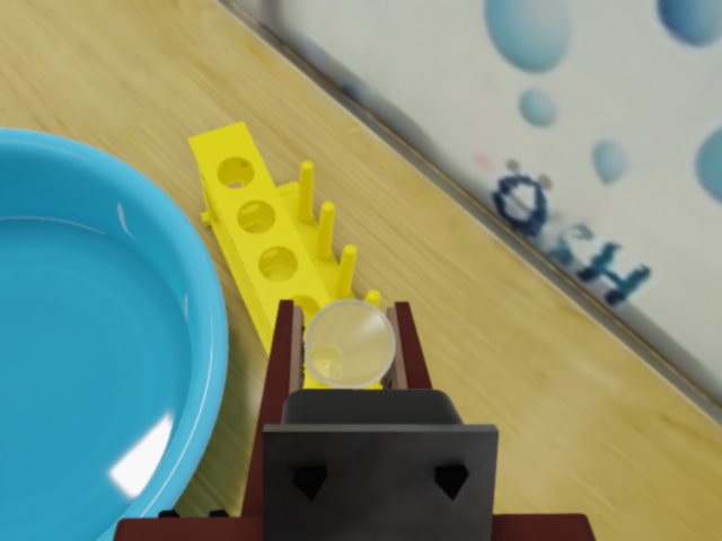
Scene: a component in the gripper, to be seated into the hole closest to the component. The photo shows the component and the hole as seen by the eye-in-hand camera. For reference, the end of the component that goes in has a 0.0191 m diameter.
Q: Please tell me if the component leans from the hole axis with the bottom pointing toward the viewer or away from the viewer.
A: Away
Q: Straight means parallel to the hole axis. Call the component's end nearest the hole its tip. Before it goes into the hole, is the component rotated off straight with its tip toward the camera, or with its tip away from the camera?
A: It's rotated with its tip away from the camera.
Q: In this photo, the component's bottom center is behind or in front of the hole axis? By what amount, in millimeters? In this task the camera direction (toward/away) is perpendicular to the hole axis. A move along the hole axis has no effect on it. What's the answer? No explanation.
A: In front, 0.1 mm
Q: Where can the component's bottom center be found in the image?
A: (325, 363)
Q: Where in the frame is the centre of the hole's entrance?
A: (325, 366)
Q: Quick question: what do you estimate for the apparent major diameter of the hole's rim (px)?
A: 42 px
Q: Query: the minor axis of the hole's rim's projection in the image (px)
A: 40 px
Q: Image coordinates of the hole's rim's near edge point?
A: (321, 386)
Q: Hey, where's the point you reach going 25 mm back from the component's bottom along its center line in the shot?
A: (326, 362)
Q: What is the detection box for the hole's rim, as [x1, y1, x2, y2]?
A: [304, 346, 346, 386]
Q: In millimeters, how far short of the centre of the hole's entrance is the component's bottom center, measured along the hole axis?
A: 5.3 mm
